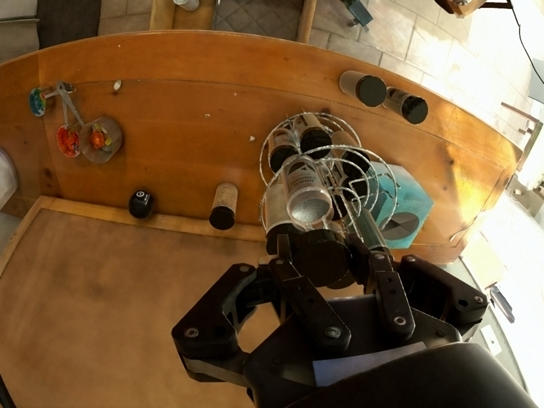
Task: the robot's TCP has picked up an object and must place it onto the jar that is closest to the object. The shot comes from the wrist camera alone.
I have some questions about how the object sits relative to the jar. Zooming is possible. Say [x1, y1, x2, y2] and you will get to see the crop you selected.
[240, 130, 420, 310]
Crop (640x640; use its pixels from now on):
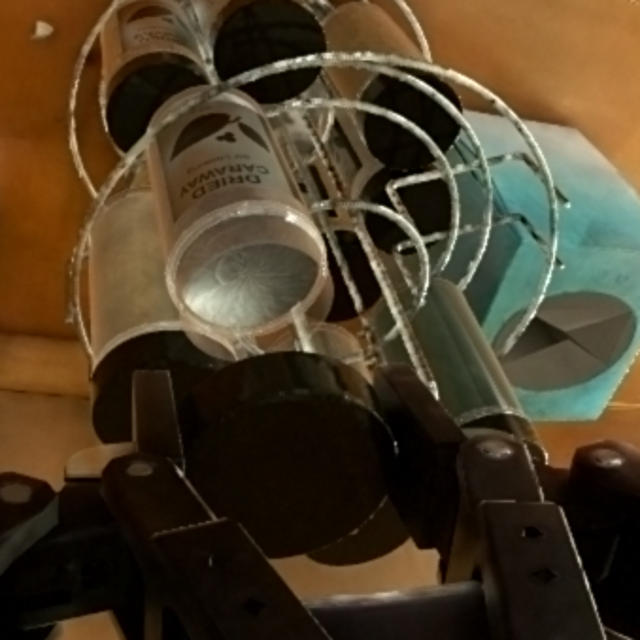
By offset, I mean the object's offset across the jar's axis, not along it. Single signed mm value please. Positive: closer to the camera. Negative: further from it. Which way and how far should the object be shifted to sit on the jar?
-10.9
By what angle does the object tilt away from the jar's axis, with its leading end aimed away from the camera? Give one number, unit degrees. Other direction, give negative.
+8
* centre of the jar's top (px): [257, 304]
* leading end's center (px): [275, 441]
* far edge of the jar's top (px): [271, 359]
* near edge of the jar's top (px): [241, 243]
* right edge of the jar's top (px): [333, 283]
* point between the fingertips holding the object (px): [269, 410]
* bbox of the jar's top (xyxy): [179, 240, 333, 362]
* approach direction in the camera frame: [-0.05, -0.59, 0.80]
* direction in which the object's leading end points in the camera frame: [-0.01, -0.48, 0.88]
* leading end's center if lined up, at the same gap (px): [301, 468]
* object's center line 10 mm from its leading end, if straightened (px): [284, 480]
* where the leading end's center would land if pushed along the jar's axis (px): [233, 276]
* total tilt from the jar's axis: 8°
